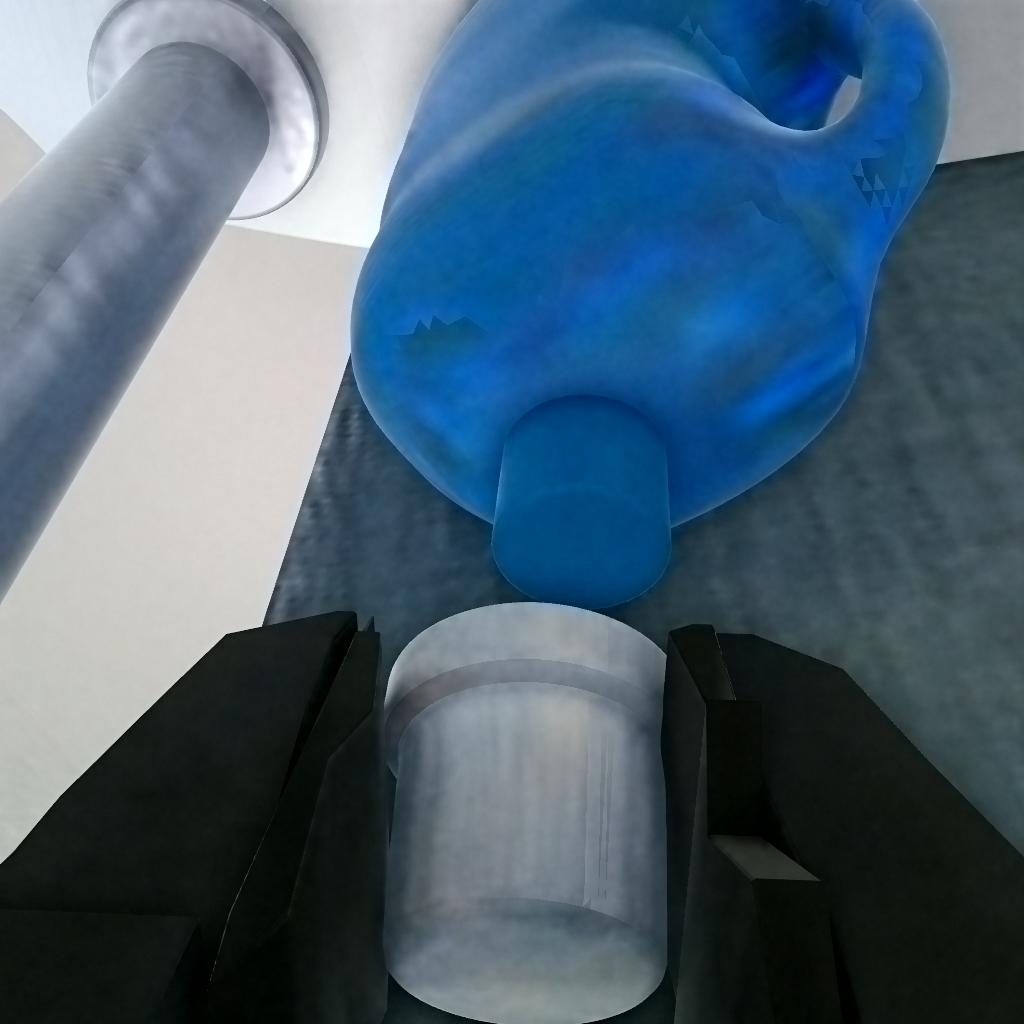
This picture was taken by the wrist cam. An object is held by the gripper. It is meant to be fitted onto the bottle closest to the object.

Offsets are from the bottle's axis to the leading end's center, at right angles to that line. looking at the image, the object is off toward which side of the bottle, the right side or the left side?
the left side
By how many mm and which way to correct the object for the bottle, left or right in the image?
3.1 mm right
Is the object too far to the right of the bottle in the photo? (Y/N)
N
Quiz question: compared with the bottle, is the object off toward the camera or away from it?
Away from it
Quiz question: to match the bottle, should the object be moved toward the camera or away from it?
Toward it
